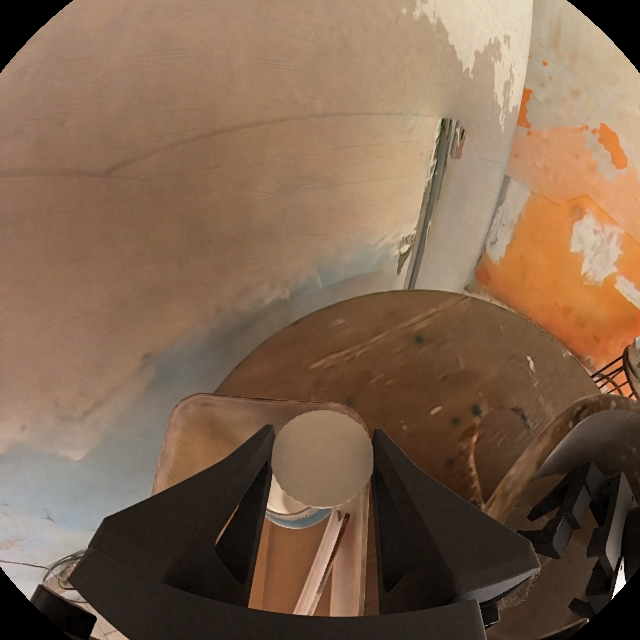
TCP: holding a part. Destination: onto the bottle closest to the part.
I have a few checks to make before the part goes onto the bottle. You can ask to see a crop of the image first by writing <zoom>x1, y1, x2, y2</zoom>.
<zoom>220, 320, 450, 550</zoom>
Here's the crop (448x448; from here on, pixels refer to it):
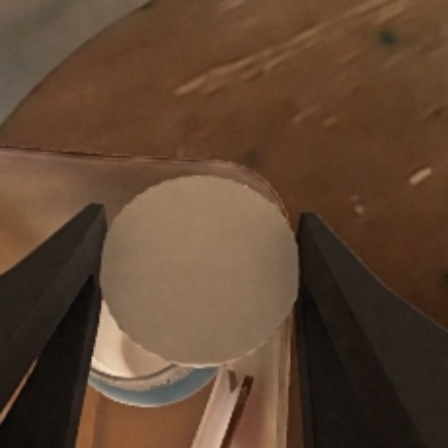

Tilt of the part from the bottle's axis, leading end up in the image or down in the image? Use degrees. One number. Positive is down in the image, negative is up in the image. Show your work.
Leading end at (199, 278)
10 mm back along its center line: (199, 269)
If it were straight, that would be at (199, 270)
The difference has a component of 0.9 px up in the image
At about 4.61 px/mm, that's 0.9 / 4.61 = 0.2 mm
Its tail end leans asin(0.2 / 10) = 1° that way, so its leading end points down in the image
=> 1

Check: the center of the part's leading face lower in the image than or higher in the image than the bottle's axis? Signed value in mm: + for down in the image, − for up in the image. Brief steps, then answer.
Leading end at (199, 278), bottle at (127, 309)
Gap along the axis ≈ 1.0 mm
Pushed straight on, it lands at (199, 279)
Its miss has a component of 30.7 px up in the image
Scale that way ≈ 4.26 px/mm
Offset = 30.7 / 4.26 = 7.2 mm
=> -7.2

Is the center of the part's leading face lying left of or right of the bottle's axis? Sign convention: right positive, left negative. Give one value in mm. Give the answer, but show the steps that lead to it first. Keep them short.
Leading end at (199, 278), bottle at (127, 309)
Gap along the axis ≈ 1.0 mm
Pushed straight on, it lands at (199, 279)
Its miss has a component of 71.8 px right
Scale that way ≈ 4.51 px/mm
Offset = 71.8 / 4.51 = 15.9 mm
=> 15.9
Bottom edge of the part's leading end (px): (200, 368)
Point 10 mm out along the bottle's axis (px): (120, 303)
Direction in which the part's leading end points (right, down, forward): [0.01, 0.65, 0.76]
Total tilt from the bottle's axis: 1°
